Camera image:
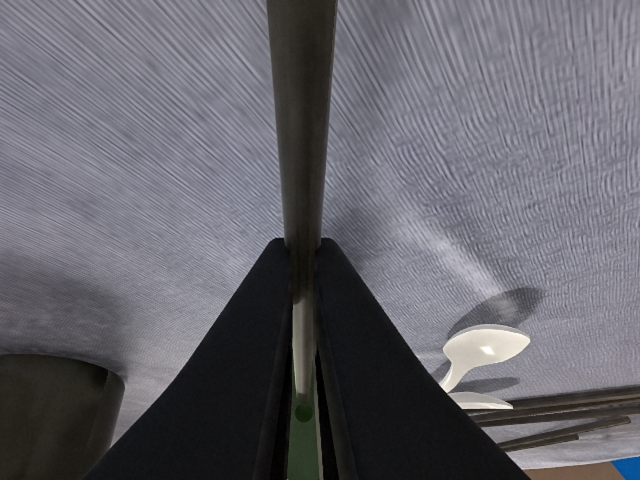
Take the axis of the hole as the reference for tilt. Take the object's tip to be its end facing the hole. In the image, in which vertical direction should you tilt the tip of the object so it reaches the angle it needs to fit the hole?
Down
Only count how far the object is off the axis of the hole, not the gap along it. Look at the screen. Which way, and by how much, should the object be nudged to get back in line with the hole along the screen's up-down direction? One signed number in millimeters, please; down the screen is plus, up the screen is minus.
+4.3 mm
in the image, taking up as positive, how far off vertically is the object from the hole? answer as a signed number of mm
+4.3 mm
